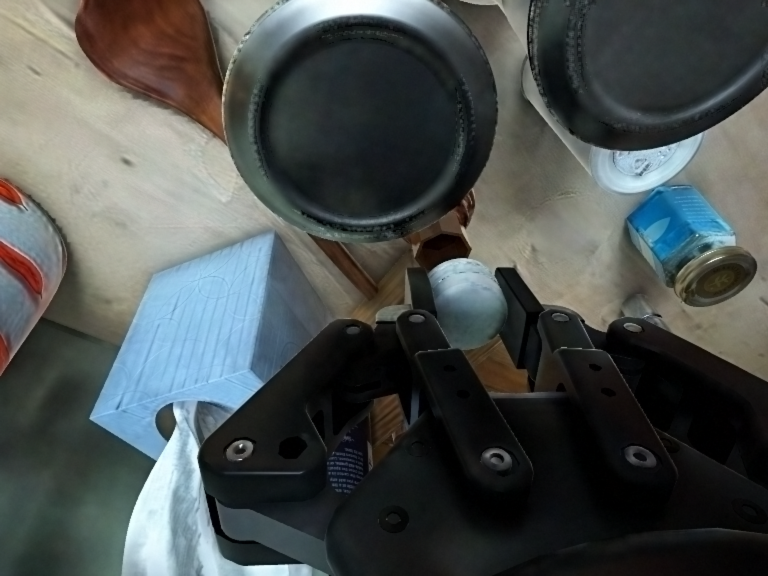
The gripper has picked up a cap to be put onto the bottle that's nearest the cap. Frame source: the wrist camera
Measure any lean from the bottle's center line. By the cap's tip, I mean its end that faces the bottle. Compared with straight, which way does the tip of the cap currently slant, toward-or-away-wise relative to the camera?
Away from the camera
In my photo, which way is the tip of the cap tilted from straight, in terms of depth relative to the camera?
Away from the camera
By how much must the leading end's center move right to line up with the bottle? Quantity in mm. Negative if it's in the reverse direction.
-1.9
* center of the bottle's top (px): x=443, y=253
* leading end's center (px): x=458, y=292
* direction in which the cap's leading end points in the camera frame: [-0.04, -0.48, 0.88]
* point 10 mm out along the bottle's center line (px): x=447, y=268
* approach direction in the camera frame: [-0.07, -0.68, 0.73]
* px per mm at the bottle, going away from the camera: 1.8
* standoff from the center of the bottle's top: 24.6 mm
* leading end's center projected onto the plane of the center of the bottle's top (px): x=447, y=252
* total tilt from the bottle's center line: 14°
